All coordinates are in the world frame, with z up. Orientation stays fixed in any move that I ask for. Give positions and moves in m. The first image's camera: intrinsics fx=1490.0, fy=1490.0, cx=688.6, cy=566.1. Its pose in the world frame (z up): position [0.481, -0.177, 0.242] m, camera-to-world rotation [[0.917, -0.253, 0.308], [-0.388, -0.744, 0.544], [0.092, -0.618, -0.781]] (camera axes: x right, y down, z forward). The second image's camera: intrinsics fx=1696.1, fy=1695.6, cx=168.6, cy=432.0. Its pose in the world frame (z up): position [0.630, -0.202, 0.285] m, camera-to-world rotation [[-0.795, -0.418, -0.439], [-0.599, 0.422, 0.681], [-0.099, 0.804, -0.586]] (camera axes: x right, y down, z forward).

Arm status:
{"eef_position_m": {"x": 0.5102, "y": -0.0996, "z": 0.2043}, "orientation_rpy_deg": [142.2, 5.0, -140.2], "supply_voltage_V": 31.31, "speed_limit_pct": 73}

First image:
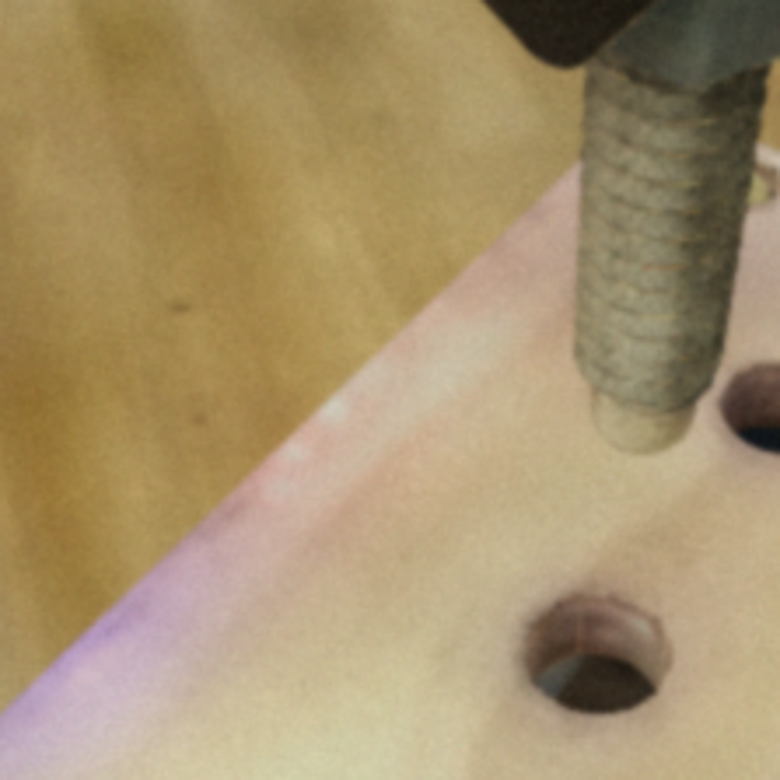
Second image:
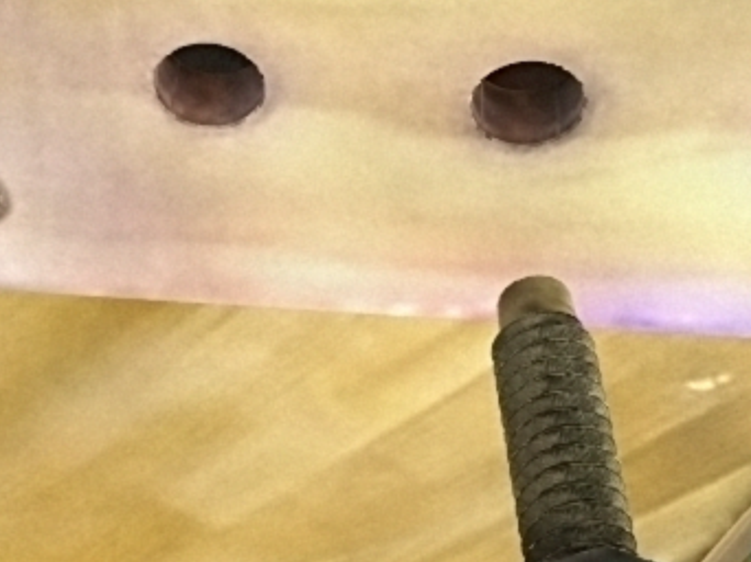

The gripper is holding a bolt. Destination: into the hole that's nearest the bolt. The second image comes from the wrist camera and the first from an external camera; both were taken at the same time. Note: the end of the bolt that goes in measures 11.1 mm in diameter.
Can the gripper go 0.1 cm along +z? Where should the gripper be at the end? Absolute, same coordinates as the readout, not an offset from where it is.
{"x": 0.5102, "y": -0.0996, "z": 0.2053}
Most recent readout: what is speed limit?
73%
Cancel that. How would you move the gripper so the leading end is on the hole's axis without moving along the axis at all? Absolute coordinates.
{"x": 0.5086, "y": -0.0983, "z": 0.2043}
